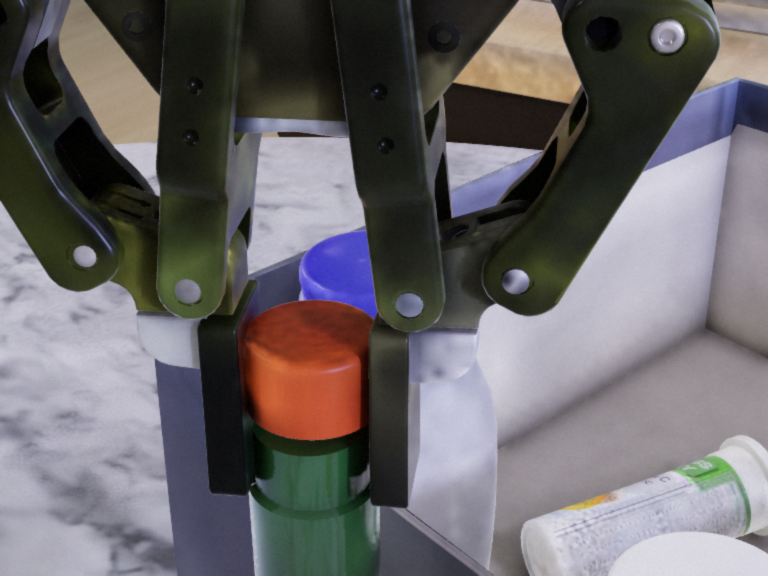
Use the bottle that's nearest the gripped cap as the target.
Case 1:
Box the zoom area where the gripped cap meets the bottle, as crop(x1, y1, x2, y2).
crop(210, 260, 440, 490)
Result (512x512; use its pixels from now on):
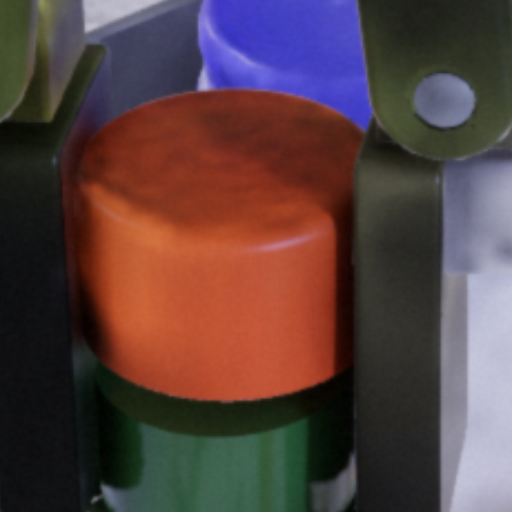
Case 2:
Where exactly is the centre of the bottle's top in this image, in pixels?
(224, 355)
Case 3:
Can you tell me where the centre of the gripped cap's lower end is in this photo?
(233, 315)
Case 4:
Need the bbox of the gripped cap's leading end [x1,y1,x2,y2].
[80, 234, 384, 403]
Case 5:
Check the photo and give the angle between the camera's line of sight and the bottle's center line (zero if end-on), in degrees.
54
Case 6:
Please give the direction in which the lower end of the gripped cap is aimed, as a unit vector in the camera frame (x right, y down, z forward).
[0.01, 0.87, 0.48]
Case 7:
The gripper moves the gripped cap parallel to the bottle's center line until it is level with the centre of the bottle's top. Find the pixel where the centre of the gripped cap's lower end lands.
(235, 365)
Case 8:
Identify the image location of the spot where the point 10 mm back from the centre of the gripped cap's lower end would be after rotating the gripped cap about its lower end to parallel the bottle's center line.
(229, 216)
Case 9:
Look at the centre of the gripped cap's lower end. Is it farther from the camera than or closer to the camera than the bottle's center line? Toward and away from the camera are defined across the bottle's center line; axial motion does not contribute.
Closer
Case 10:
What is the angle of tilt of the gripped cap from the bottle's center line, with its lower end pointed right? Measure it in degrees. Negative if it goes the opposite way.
0
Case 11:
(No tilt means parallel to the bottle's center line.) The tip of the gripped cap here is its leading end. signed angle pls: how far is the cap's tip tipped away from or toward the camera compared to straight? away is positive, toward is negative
-2°
